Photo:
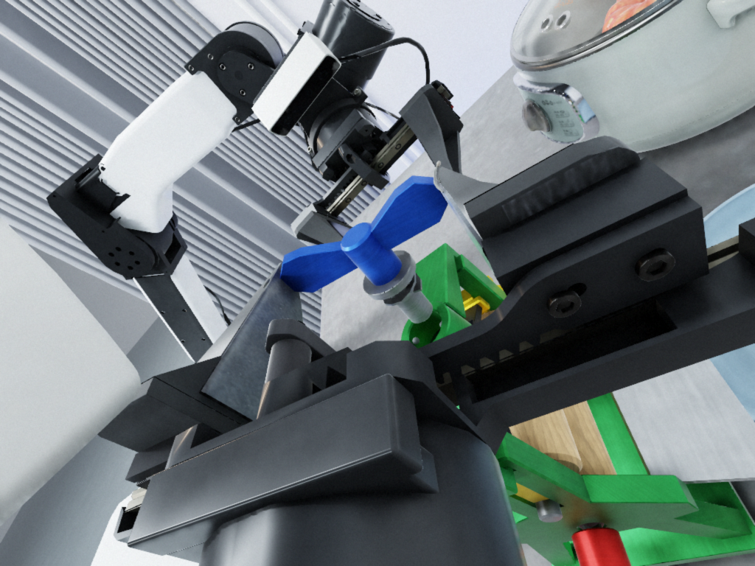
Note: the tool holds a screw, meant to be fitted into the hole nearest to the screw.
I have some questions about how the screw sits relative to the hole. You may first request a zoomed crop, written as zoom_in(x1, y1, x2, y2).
zoom_in(340, 230, 490, 380)
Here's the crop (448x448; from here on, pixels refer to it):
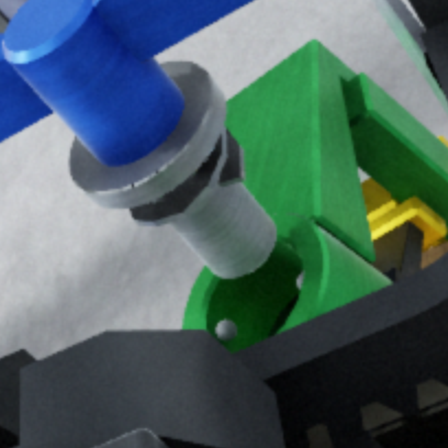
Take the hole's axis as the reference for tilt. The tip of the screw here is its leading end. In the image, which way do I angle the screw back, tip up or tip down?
Tip up
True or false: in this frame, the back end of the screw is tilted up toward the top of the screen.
True
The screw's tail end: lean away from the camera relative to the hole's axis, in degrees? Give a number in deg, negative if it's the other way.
-5
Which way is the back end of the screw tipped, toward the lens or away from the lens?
Toward the lens
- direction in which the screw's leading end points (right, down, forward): [0.56, 0.62, 0.55]
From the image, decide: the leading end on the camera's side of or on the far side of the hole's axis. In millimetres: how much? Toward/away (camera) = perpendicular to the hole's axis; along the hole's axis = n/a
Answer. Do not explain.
camera's side, 0.3 mm
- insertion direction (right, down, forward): [0.72, 0.51, 0.48]
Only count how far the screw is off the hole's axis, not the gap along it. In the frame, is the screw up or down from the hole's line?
It's up from the line in the frame.
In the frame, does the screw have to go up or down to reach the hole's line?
It has to go down in the frame.
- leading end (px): (246,251)
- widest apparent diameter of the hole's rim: 129 px
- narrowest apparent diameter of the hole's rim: 80 px
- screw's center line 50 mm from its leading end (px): (55,27)
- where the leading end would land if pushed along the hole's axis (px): (270,268)
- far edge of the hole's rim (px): (218,272)
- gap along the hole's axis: 5.5 mm
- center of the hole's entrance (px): (249,295)
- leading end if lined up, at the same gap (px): (225,279)
